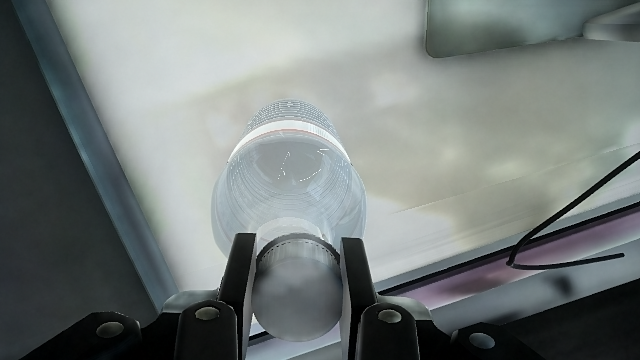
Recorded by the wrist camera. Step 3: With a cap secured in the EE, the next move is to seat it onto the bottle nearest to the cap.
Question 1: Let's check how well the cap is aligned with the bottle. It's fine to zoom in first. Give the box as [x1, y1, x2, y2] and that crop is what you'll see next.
[240, 180, 420, 360]
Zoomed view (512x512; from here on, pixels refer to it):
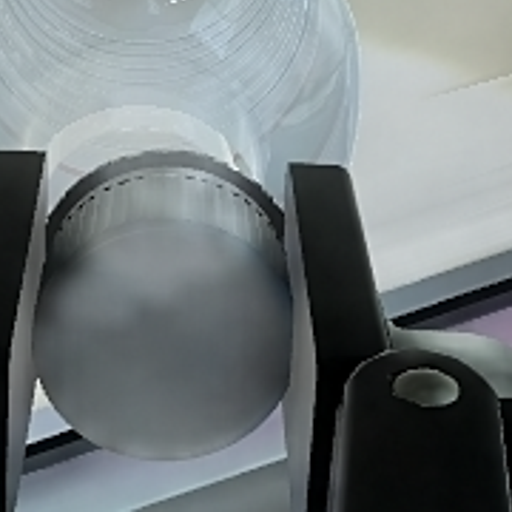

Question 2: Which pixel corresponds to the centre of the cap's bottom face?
[166, 271]

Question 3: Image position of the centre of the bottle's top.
[138, 224]

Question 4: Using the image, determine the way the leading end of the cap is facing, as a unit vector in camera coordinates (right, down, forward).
[-0.03, -0.27, 0.96]

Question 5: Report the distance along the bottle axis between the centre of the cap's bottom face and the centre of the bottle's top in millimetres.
7 mm

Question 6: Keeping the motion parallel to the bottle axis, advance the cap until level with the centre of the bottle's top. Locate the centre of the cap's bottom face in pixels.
[166, 245]

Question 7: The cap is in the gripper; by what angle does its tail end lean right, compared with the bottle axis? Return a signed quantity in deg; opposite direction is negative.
-0.9

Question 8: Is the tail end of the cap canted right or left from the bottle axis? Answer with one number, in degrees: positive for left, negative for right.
0.9
